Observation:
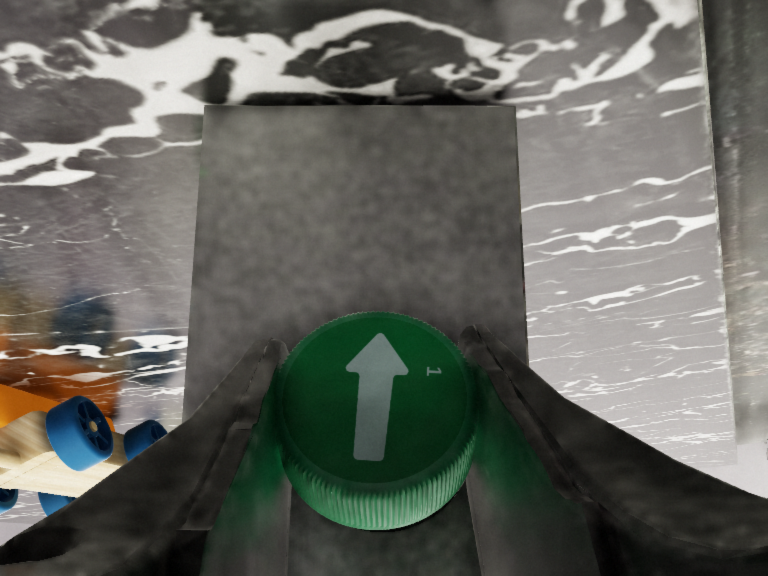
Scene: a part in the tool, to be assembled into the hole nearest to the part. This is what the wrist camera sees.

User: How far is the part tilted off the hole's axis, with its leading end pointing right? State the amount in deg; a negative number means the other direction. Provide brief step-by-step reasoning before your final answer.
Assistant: Leading end at (377, 434)
10 mm back along its center line: (375, 405)
If it were straight, that would be at (377, 422)
The difference has a component of 2.0 px left
At about 7.05 px/mm, that's 2.0 / 7.05 = 0.3 mm
Its rear end leans asin(0.3 / 10) = 2° that way, so its leading end points right
Final answer: 2

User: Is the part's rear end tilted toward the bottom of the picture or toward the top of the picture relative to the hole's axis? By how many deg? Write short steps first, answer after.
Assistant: Leading end at (377, 434)
10 mm back along its center line: (375, 405)
If it were straight, that would be at (377, 422)
The difference has a component of 18.4 px toward the top of the picture
At about 6.99 px/mm, that's 18.4 / 6.99 = 2.6 mm
Its rear end leans asin(2.6 / 10) = 15° that way, so its leading end points toward the bottom of the picture
Final answer: 15° up

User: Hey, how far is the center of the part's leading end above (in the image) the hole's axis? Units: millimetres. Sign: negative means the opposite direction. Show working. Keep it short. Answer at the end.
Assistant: Leading end at (377, 434), hole at (382, 437)
Gap along the axis ≈ 22.9 mm
Pushed straight in, it lands at (377, 456)
Its miss has a component of 18.3 px toward the bottom of the picture
Scale that way ≈ 5.7 px/mm
Offset = 18.3 / 5.7 = 3.2 mm
Final answer: -3.2

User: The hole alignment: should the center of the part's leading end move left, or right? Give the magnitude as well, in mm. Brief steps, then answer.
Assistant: Leading end at (377, 434), hole at (382, 437)
Gap along the axis ≈ 22.9 mm
Pushed straight in, it lands at (377, 456)
Its miss has a component of 4.4 px left
Scale that way ≈ 5.68 px/mm
Offset = 4.4 / 5.68 = 0.8 mm
Final answer: 0.8 mm right

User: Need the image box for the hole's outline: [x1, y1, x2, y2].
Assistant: [290, 348, 473, 532]

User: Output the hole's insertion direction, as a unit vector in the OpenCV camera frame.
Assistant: [0.00, 0.32, 0.95]

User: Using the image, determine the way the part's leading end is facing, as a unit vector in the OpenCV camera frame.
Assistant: [0.02, 0.56, 0.83]

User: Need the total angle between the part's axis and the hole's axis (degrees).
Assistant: 15
